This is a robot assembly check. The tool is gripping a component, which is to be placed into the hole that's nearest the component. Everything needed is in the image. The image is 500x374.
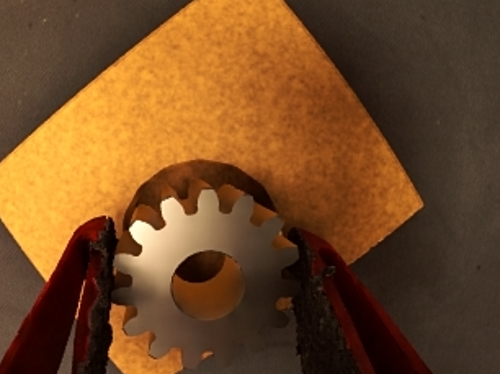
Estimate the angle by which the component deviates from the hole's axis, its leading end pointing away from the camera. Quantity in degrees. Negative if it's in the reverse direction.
5
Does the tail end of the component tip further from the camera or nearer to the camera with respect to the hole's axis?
nearer
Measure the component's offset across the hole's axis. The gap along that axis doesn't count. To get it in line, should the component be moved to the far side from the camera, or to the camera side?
To the camera side, 3 mm.
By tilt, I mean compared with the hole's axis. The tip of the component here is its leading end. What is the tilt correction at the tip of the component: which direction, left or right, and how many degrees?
Right, 9°
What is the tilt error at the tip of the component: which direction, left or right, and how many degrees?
Left, 9°
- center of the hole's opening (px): (201, 240)
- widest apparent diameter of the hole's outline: 160 px
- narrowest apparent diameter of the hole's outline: 153 px
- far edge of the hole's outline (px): (185, 311)
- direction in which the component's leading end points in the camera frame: [-0.01, -0.02, 1.00]
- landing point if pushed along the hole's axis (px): (198, 251)
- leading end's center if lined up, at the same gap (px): (200, 245)
